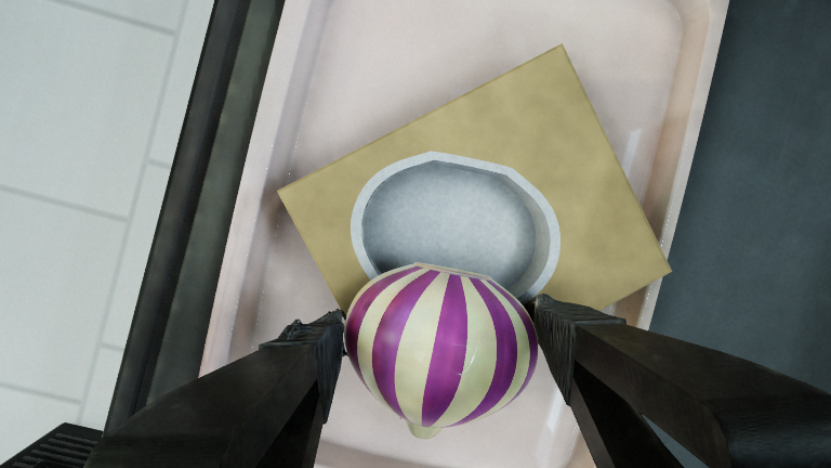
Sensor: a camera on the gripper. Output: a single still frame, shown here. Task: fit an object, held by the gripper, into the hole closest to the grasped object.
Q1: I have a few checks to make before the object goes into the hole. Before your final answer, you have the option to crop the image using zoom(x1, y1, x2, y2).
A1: zoom(320, 28, 760, 468)
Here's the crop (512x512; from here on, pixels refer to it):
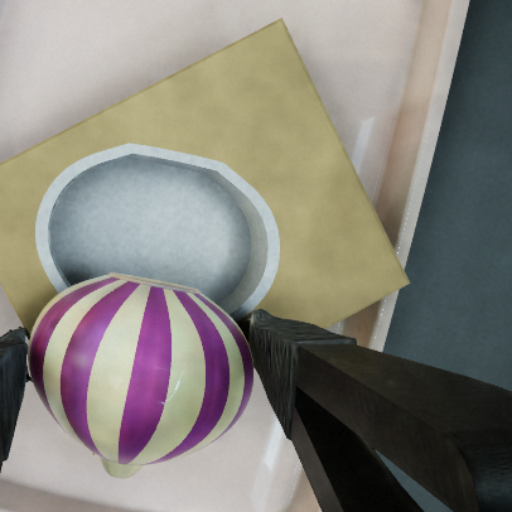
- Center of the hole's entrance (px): (158, 246)
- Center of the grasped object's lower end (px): (138, 363)
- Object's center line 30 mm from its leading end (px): (148, 393)
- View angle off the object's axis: 12°
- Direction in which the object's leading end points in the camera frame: [-0.02, 0.00, 1.00]

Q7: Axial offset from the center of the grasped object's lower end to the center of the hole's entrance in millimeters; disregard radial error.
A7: Unclear from nearly end-on: roughly 0 to 10 mm. A look from the side would settle it.
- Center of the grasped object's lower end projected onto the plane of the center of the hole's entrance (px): (137, 360)

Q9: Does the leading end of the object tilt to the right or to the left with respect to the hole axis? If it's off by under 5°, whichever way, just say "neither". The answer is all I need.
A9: neither

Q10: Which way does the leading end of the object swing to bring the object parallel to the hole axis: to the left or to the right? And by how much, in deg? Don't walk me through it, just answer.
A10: Left, 3°

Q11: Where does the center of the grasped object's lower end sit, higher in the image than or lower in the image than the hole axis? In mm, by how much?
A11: Lower, 29.9 mm

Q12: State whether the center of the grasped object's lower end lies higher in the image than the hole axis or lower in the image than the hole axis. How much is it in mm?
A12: Lower, 29.9 mm

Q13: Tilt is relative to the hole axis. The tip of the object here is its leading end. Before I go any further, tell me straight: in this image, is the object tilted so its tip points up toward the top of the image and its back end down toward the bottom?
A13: No

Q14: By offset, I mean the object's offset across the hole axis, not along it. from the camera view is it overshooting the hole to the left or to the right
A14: to the left
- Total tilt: 4°
